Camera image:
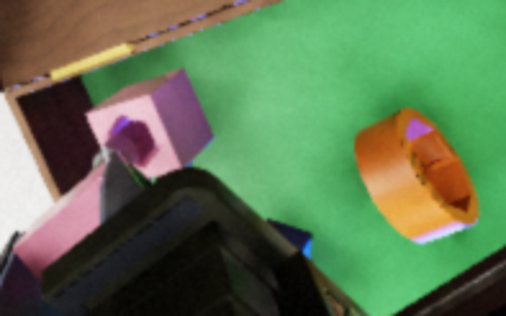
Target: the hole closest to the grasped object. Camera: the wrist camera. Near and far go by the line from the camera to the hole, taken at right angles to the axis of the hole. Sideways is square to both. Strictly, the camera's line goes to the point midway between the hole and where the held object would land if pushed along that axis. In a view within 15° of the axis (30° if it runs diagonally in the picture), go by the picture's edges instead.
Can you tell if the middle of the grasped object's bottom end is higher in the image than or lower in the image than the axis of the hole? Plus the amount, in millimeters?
Lower, 0.1 mm
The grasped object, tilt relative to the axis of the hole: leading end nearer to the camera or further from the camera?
Further
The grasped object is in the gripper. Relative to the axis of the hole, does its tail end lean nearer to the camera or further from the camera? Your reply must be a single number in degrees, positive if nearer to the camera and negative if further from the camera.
20
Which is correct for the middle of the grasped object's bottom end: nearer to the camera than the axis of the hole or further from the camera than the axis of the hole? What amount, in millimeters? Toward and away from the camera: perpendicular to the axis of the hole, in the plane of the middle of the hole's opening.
Further, 4.3 mm
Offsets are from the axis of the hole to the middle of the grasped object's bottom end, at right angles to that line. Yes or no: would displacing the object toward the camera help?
Yes
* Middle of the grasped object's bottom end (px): [120, 152]
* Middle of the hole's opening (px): [132, 141]
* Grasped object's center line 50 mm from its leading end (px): [83, 213]
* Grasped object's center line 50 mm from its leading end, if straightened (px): [26, 231]
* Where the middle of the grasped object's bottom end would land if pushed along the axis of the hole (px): [124, 148]
